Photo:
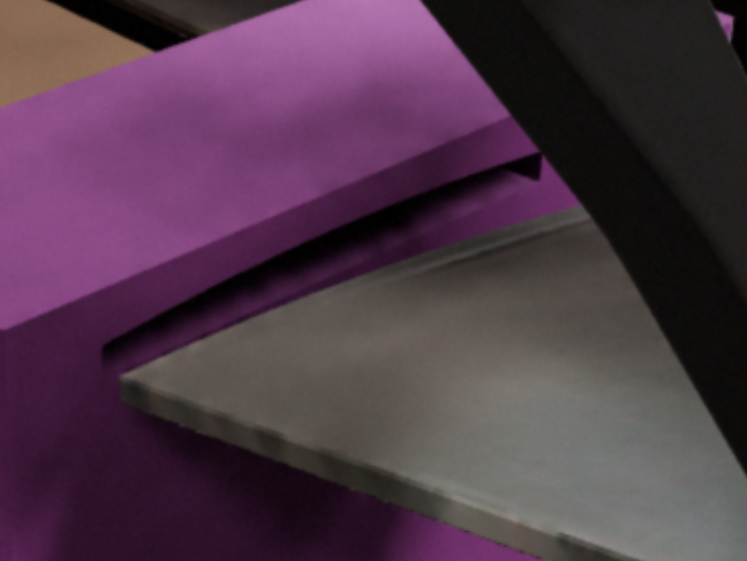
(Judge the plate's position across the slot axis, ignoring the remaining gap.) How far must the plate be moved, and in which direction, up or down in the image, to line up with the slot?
1.6 mm up
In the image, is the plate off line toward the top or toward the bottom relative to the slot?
Toward the bottom
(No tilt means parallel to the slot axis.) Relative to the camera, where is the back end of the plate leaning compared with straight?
Toward the camera
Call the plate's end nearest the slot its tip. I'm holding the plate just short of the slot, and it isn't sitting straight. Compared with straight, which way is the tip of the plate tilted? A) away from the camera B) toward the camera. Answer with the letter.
A
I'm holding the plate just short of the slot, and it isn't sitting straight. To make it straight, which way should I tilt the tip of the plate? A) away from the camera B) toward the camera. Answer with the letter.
B
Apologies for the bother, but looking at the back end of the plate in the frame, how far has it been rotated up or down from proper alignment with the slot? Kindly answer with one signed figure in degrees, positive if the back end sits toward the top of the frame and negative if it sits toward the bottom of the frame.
+7°
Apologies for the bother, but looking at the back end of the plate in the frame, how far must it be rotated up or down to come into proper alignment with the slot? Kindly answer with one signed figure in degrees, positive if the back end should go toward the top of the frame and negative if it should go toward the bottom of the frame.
-7°
